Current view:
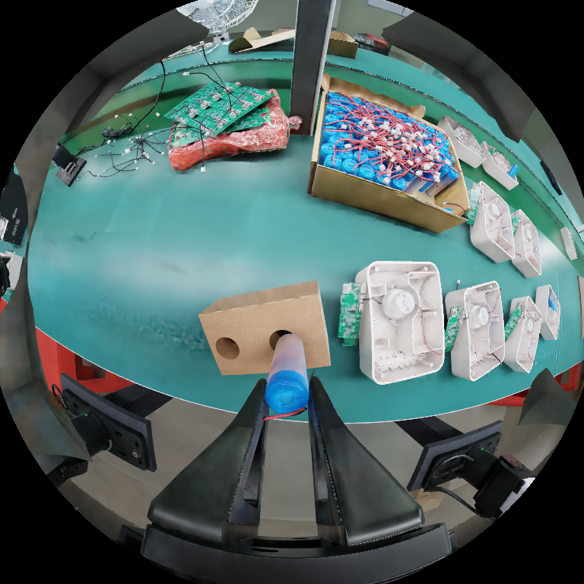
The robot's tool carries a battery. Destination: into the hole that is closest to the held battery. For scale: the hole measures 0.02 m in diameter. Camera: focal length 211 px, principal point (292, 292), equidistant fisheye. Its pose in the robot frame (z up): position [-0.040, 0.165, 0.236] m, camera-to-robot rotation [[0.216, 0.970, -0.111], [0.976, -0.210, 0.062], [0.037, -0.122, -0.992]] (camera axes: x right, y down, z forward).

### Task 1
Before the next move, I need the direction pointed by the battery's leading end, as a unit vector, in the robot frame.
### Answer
[-0.19, 0.09, -0.98]
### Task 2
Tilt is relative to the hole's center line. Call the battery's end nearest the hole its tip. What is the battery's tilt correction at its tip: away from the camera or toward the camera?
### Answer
The tip needs 12° toward the camera.
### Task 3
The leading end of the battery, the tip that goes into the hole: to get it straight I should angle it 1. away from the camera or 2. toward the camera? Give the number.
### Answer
2
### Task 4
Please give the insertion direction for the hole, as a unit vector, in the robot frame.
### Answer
[-0.35, 0.22, -0.91]
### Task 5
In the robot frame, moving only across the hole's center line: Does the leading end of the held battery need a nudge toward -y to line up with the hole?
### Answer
yes
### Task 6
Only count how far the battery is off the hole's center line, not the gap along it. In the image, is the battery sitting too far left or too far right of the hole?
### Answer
Right
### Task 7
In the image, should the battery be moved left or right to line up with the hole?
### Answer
Left
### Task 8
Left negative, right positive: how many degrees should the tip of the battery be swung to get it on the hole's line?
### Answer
3°
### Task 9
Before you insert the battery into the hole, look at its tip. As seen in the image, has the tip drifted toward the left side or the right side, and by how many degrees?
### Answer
The left side, 3 degrees
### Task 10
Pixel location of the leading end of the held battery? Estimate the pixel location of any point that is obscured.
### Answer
(289, 345)
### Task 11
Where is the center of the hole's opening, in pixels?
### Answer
(283, 342)
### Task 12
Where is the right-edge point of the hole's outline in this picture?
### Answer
(296, 346)
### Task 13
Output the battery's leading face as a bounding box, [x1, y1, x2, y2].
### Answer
[276, 333, 303, 357]
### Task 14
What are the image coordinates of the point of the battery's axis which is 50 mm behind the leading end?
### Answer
(287, 381)
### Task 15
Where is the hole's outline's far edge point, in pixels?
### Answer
(280, 353)
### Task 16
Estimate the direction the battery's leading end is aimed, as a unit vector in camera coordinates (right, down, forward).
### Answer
[0.01, -0.09, 1.00]
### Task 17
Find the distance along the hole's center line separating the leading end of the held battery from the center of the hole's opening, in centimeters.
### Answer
0.33 cm
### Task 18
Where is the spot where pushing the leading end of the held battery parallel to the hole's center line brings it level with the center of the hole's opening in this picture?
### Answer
(290, 343)
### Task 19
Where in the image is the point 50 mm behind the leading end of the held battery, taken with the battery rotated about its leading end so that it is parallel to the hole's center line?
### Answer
(278, 396)
